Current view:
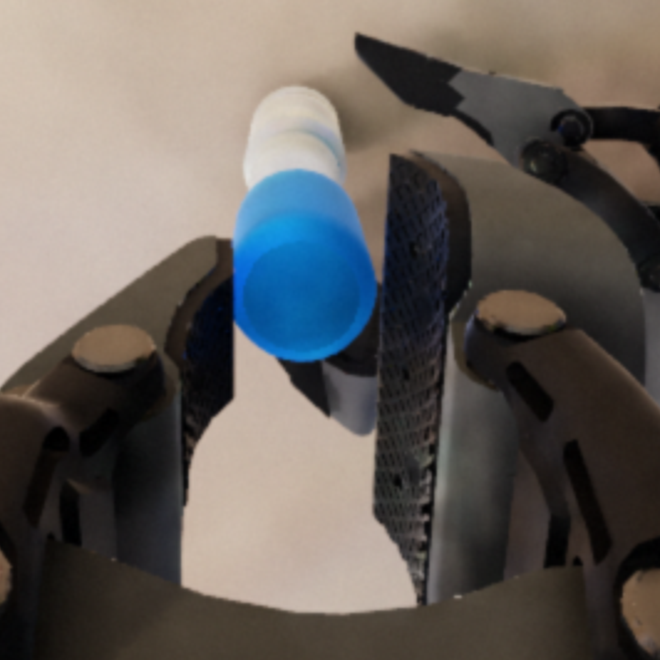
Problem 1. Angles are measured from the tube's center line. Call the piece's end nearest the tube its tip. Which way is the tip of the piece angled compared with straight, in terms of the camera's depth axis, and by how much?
Away from the camera, 4°

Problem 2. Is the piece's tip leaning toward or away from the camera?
It's leaning away from the camera.

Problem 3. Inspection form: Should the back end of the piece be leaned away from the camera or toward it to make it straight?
The back end should be leaned 4° away from the camera.
